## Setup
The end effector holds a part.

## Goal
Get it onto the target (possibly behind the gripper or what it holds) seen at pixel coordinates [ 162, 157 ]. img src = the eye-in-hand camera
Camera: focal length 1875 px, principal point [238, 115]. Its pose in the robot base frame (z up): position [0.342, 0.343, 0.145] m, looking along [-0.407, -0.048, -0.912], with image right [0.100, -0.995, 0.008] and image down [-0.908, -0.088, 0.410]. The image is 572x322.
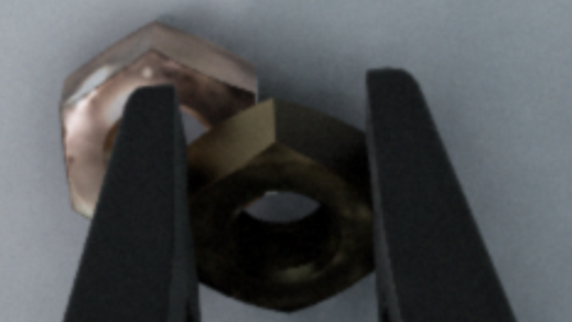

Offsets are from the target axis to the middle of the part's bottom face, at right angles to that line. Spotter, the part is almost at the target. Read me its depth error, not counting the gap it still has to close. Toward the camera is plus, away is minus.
-0.7 mm
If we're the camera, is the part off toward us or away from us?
away from us
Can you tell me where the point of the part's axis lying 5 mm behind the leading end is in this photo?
[282, 218]
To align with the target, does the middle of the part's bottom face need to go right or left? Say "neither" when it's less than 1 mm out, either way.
left
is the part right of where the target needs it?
yes
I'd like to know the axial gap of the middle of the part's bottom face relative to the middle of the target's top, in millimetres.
2.5 mm
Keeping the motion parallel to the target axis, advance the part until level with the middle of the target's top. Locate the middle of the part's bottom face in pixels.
[279, 165]
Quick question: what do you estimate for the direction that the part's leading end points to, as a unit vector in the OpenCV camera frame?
[-0.01, -0.58, 0.81]
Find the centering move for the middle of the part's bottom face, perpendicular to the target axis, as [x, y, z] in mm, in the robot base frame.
[-0.2, 9.4, 0.0]
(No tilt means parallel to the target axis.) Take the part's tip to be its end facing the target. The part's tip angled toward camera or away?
toward
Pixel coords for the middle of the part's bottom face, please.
[280, 179]
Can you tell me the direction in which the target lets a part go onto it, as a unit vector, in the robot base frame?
[0.00, 0.00, -1.00]
